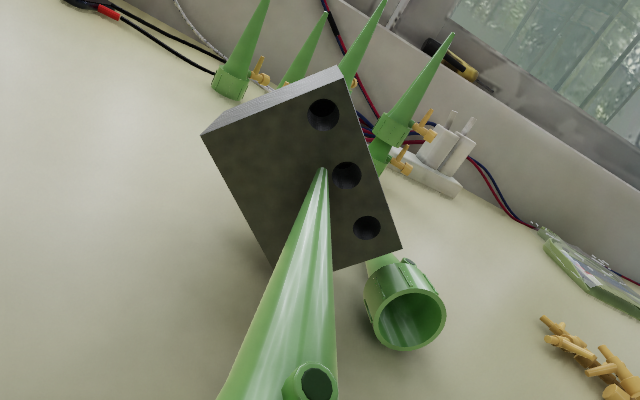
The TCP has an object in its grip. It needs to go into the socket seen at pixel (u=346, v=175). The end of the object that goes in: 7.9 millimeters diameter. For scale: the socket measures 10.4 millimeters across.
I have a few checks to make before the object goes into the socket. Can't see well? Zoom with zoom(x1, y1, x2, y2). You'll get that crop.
zoom(250, 90, 390, 230)
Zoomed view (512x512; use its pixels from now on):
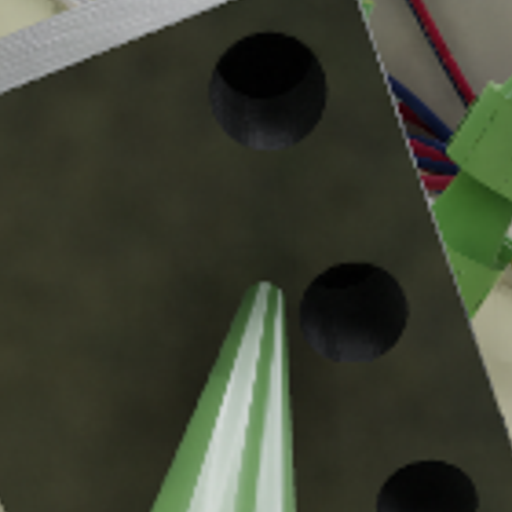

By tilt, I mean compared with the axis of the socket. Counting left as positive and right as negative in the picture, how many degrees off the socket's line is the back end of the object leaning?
8°

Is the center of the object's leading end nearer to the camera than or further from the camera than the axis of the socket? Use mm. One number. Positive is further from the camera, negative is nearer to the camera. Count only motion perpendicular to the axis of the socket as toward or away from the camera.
-4.1

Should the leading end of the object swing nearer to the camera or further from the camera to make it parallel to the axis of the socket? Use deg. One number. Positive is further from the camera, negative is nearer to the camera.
8

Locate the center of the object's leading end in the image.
(265,295)

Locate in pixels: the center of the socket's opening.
(353,313)

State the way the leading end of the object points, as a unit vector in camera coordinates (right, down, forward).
[0.10, -0.57, 0.81]

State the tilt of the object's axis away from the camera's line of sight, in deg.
31

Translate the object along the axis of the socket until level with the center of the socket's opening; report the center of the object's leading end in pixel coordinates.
(264,286)

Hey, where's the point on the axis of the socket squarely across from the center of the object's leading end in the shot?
(355,322)
